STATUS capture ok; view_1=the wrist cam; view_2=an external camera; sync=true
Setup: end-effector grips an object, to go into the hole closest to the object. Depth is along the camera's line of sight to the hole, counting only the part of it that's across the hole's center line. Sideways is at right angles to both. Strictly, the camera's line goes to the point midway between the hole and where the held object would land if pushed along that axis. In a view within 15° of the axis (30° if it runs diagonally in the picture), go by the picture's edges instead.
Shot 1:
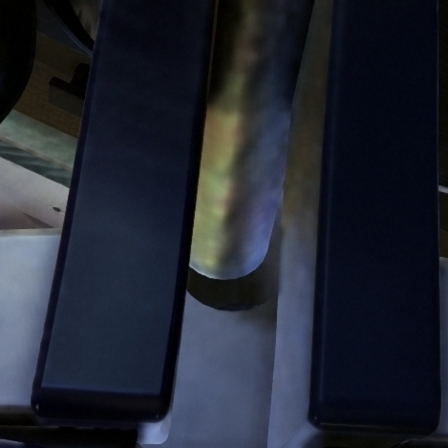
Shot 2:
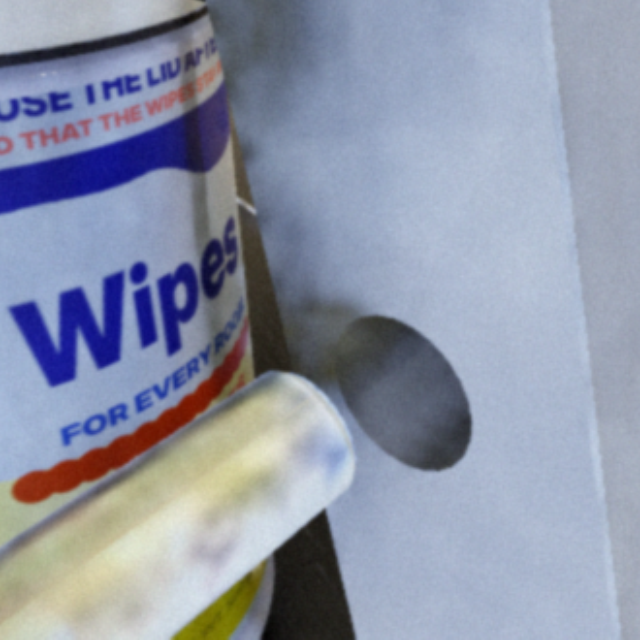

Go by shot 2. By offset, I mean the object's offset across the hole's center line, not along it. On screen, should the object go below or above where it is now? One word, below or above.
below
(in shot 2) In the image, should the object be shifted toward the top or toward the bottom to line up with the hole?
Toward the bottom
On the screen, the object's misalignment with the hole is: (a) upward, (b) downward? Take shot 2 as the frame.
(a) upward
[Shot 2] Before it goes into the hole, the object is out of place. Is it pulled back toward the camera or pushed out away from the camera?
Pulled back
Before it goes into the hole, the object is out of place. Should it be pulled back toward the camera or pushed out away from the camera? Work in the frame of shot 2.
Pushed out
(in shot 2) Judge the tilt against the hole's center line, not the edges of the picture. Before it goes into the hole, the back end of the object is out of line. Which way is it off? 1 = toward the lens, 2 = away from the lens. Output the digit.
2
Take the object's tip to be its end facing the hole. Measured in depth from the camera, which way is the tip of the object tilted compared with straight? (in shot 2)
Toward the camera
